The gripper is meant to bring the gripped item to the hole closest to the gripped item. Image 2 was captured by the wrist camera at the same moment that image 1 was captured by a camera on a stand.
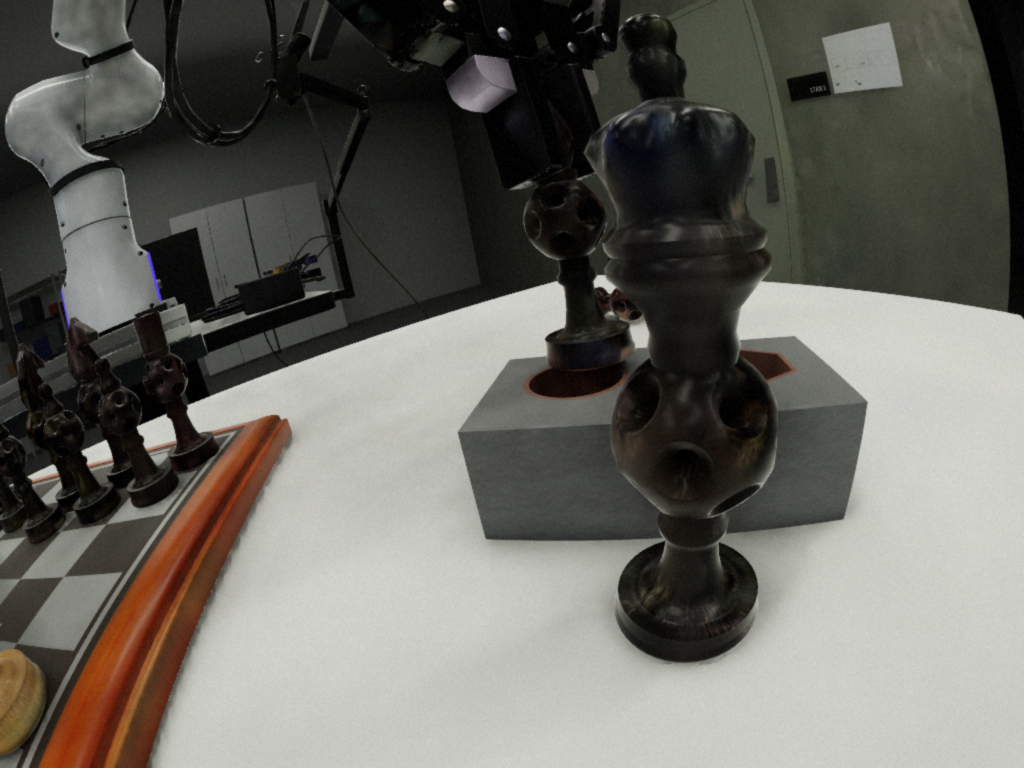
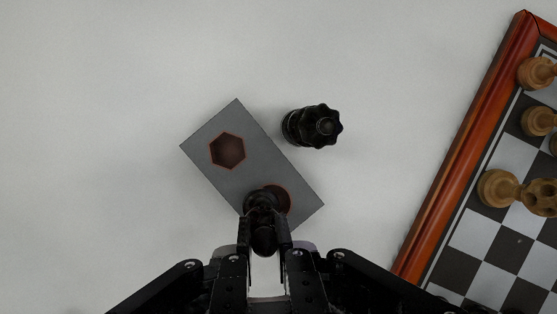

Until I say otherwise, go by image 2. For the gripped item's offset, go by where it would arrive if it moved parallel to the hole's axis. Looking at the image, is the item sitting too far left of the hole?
Yes
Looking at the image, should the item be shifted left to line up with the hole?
No
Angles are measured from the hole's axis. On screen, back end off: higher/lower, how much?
Lower, 3°
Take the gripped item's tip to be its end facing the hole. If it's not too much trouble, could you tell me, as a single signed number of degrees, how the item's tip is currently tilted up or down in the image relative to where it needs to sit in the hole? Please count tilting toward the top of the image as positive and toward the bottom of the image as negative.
+3°
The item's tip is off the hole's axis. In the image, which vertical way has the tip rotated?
Up
